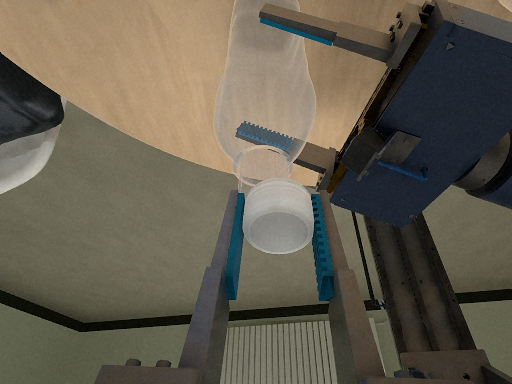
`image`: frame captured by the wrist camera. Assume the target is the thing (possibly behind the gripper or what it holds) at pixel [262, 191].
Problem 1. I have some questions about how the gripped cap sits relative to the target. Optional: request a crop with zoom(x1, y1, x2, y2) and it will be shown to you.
zoom(230, 150, 360, 280)
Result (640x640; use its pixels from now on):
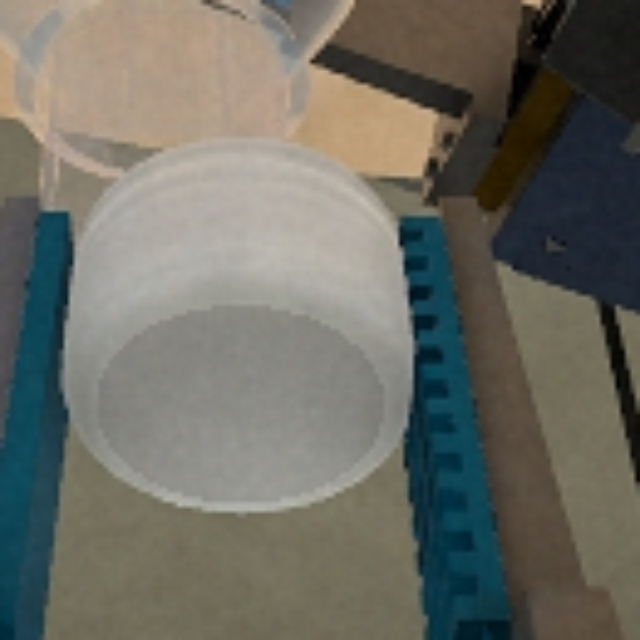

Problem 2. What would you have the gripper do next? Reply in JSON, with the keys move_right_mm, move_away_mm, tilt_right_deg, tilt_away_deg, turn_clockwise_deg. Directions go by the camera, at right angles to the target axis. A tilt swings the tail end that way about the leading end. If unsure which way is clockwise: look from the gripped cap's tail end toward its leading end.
{"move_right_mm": -7.8, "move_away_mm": 1.0, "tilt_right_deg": 1, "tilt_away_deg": 12, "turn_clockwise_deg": 0}
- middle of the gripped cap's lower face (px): (237, 252)
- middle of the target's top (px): (161, 206)
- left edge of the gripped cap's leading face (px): (83, 252)
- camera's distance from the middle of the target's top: 15.7 cm
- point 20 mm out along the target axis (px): (160, 365)
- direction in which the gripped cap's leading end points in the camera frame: [0.05, -0.63, 0.77]
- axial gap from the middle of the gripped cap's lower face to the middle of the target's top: 7.0 mm
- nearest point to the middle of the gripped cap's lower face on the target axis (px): (161, 259)
